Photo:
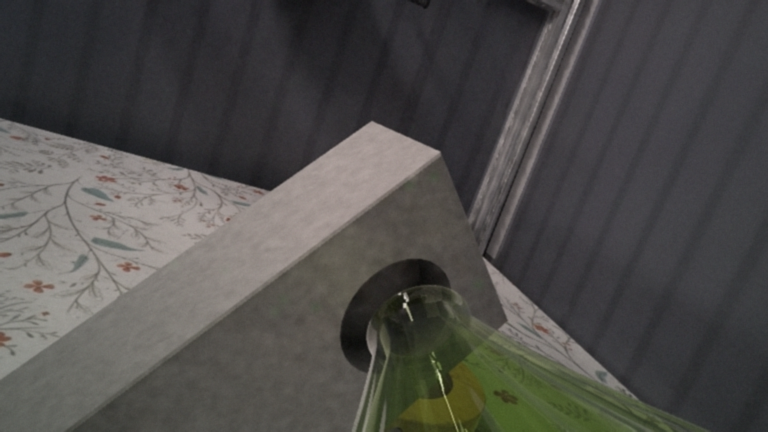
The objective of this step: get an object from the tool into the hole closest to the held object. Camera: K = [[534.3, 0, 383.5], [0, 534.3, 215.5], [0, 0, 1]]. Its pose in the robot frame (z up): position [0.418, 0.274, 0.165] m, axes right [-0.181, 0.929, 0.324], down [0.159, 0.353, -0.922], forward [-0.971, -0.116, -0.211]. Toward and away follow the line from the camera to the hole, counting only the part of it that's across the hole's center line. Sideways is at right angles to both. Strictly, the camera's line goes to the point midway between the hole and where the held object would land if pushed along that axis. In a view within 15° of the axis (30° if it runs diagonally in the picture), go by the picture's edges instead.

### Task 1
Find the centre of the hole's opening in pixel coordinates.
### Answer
x=398, y=318

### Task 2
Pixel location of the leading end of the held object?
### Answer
x=417, y=325

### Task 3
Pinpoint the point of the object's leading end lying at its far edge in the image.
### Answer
x=443, y=352

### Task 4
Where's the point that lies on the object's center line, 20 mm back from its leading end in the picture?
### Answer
x=439, y=378

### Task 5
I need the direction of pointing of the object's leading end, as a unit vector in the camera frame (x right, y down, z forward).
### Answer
[-0.23, -0.50, 0.83]

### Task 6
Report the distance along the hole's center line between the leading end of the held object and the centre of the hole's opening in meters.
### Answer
0.0135 m

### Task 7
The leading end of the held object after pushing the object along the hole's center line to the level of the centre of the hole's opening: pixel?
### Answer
x=393, y=302

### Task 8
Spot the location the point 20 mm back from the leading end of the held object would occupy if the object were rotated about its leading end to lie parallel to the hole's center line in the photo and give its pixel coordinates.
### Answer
x=461, y=365

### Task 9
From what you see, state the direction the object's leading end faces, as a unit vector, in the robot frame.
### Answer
[-0.85, -0.48, 0.21]

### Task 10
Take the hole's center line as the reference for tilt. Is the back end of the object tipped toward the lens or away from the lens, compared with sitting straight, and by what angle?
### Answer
Toward the lens, 5°

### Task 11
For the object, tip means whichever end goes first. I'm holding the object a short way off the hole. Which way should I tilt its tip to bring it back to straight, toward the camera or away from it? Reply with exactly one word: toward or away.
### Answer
toward

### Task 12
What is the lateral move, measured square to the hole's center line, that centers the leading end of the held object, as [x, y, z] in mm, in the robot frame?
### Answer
[-3.0, 3.2, -5.3]

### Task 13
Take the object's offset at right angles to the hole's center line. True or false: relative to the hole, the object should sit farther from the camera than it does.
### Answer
True

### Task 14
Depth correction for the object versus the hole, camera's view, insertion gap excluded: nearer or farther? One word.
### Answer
farther

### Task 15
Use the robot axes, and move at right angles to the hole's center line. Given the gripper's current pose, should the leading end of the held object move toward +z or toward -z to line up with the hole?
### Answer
-z

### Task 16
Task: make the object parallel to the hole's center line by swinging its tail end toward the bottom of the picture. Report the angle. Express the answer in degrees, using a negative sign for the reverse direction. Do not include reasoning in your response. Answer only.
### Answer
-18

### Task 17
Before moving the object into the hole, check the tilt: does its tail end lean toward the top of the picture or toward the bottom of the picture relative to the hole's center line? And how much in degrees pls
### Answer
down, 18°
